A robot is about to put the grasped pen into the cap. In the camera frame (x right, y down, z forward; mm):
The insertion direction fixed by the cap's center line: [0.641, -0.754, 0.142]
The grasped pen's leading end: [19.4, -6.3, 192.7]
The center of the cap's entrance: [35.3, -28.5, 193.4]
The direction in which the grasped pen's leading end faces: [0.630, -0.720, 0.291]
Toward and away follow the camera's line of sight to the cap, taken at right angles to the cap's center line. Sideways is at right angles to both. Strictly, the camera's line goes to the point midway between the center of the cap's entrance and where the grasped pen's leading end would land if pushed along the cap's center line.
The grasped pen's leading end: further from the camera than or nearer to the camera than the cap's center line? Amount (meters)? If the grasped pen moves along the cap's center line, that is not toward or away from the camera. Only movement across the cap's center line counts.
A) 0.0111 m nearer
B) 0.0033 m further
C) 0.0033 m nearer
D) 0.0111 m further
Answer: B
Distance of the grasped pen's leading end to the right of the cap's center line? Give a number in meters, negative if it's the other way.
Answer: 0.0021
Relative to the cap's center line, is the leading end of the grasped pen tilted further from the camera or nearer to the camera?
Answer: Further
